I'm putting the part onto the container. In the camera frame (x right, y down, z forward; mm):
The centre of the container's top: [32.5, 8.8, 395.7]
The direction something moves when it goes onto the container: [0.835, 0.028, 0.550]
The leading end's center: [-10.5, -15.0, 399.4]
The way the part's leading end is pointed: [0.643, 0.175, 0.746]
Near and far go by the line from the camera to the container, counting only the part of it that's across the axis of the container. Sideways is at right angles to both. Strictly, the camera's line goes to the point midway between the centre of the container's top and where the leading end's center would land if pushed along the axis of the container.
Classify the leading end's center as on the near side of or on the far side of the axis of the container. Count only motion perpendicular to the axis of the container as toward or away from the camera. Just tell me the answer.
far side
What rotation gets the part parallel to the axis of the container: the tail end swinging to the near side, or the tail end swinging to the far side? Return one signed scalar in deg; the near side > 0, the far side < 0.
-16
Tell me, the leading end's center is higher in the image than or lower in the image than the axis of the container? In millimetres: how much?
higher, 22 mm
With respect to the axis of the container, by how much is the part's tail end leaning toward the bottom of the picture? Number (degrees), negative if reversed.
-9
